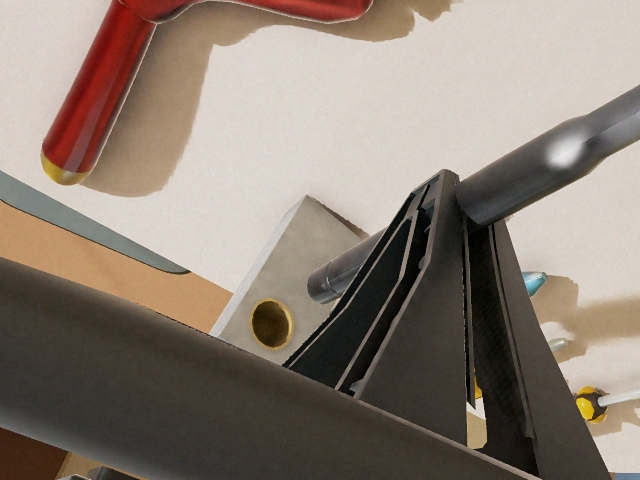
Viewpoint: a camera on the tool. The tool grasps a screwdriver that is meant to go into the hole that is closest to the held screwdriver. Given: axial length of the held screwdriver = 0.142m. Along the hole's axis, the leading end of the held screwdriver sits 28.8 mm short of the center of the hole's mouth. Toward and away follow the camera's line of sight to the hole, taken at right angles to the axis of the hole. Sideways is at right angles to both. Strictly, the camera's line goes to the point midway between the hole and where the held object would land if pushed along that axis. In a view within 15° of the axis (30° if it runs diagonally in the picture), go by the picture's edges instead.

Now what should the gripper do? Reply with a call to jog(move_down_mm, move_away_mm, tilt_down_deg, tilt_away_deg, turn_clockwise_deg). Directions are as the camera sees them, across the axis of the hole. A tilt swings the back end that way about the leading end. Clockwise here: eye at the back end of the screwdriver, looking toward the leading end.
jog(1.2, -2.7, -3, 9, 0)

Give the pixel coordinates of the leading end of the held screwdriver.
(320, 287)

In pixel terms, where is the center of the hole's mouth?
(272, 324)

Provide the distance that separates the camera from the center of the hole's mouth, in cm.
21.6 cm

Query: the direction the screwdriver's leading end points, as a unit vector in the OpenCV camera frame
[-0.44, 0.30, 0.85]

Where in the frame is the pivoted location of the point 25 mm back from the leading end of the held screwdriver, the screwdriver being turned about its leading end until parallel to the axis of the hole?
(369, 255)

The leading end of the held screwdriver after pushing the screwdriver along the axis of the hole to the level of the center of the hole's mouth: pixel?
(275, 317)
